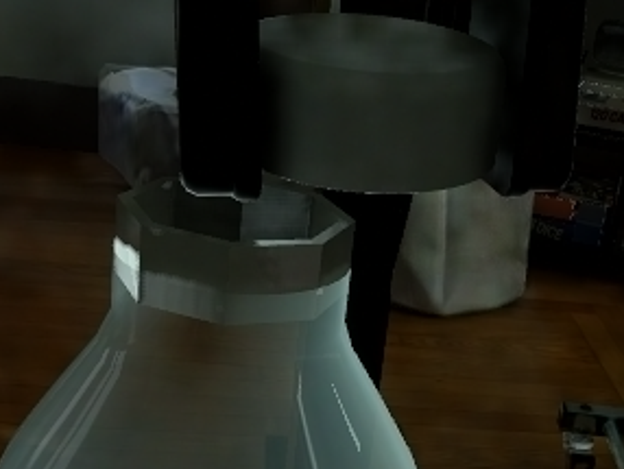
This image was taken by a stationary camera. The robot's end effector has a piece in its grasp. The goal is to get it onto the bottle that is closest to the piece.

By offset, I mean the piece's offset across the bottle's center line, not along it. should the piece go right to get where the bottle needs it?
no

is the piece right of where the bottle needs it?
yes

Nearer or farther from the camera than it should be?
farther

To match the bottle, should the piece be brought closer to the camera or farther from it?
Closer

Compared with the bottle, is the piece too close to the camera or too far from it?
Too far

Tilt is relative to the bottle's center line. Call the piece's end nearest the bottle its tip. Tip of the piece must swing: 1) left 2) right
1

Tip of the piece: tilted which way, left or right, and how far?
2.9° to the right

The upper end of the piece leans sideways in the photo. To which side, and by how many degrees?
Left, 2.9°

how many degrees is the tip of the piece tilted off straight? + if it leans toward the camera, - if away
-5.0°

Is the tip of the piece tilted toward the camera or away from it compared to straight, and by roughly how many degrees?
Away from the camera, 5.0°
